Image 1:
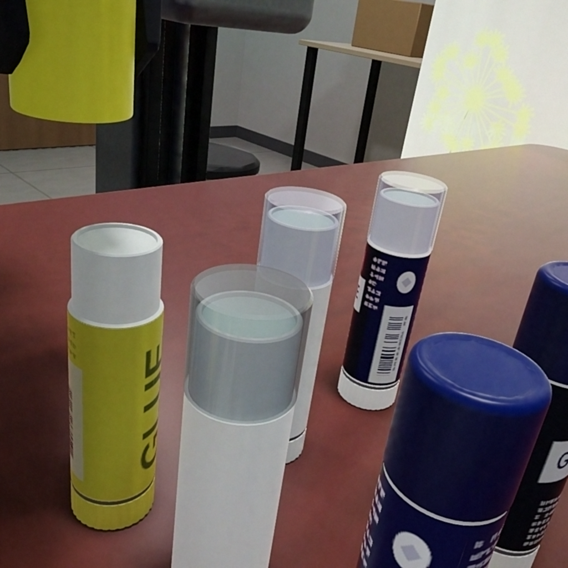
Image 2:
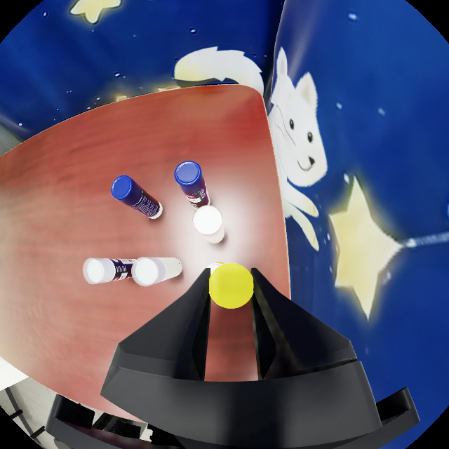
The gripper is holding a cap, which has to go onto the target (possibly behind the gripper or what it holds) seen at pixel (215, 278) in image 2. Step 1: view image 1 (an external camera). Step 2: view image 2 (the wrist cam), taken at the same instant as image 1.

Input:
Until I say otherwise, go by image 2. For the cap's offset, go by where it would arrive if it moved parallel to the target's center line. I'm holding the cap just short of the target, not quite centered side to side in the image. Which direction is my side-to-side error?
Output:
Rightward.
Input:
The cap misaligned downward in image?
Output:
No
